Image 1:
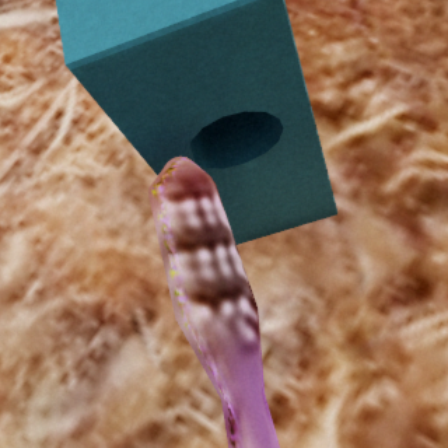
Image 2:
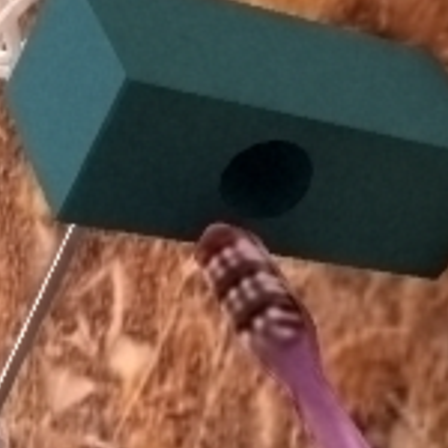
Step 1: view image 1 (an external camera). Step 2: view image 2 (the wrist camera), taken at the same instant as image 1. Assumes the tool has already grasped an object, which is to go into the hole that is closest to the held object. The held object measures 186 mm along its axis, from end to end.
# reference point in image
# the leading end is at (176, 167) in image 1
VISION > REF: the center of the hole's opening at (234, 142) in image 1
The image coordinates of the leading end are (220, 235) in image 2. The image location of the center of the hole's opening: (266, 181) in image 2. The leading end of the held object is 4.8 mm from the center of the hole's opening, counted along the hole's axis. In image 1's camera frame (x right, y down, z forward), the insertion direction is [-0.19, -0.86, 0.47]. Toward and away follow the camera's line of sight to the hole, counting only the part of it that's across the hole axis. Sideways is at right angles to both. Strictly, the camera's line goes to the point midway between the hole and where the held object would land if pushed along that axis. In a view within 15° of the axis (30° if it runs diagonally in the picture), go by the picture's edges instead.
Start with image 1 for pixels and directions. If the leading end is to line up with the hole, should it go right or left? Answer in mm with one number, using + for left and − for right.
-11.0
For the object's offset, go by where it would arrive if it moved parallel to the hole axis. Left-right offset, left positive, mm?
11.0 mm
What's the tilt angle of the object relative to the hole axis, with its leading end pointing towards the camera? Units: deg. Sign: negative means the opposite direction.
0
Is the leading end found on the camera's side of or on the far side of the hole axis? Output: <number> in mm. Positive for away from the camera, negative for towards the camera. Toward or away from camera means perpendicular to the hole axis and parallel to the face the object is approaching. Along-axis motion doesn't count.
-5.1
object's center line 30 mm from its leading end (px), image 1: (217, 336)
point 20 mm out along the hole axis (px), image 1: (262, 242)
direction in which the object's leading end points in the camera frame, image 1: [-0.20, -0.86, 0.46]
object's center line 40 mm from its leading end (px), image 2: (308, 394)
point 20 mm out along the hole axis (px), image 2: (308, 253)
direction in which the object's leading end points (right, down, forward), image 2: [-0.33, -0.61, 0.72]
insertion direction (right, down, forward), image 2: [-0.32, -0.62, 0.71]
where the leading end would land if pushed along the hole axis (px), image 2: (211, 218)
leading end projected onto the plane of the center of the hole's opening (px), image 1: (171, 143)
